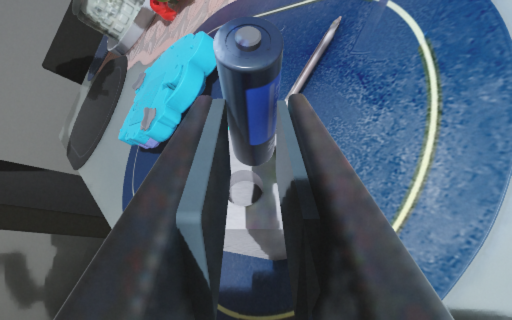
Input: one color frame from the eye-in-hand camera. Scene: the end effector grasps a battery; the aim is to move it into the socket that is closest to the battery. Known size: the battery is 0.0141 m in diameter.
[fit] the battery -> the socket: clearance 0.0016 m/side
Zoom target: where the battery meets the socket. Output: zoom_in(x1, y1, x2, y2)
zoom_in(140, 0, 410, 270)
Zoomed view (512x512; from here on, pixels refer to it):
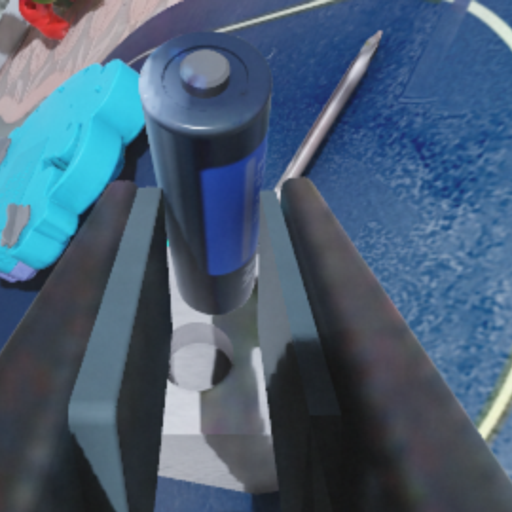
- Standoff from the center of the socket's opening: 33.0 mm
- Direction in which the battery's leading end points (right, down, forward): [0.02, 0.40, 0.92]
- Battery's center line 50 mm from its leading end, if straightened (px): [201, 36]
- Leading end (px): [215, 281]
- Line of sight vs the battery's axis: 26 degrees
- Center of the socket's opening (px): [196, 355]
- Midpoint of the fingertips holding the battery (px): [211, 261]
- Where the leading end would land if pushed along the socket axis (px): [219, 355]
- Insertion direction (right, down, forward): [0.02, 0.48, 0.87]
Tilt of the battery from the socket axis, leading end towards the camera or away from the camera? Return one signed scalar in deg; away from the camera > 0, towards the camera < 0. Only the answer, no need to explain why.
5
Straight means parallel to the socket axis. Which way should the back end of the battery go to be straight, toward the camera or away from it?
Away from the camera, by 5°.
